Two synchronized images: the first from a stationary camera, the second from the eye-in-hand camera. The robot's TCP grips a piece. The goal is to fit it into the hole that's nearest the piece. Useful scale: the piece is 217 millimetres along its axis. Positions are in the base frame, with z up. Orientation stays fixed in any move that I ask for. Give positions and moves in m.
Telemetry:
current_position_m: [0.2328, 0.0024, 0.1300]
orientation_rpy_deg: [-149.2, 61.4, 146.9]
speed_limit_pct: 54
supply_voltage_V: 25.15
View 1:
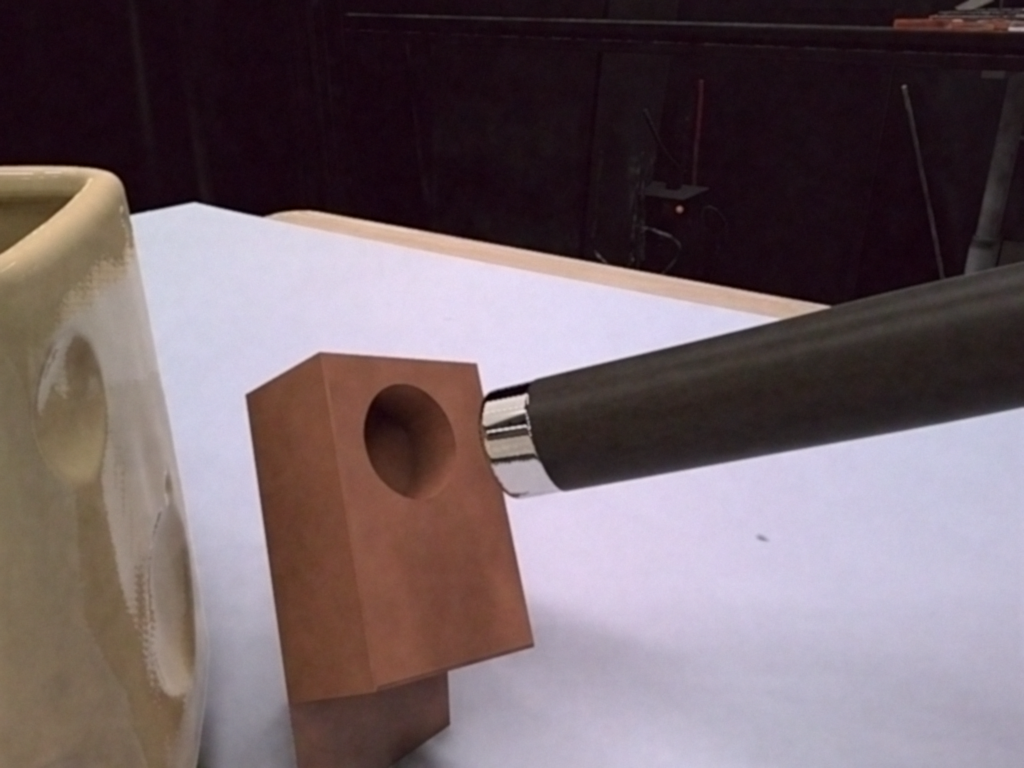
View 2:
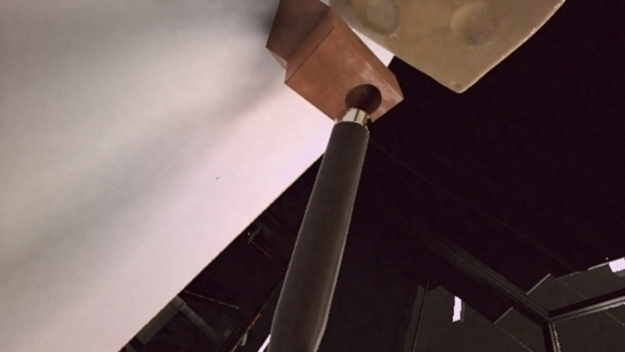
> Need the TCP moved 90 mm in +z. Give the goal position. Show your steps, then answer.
Now at [0.2328, 0.0024, 0.1300]
Move by [0.0000, 0.0000, 0.0900]
x: 0.2328 + 0.0000 = 0.2328
y: 0.0024 + 0.0000 = 0.0024
z: 0.1300 + 0.0900 = 0.2200
Final answer: [0.2328, 0.0024, 0.2200]
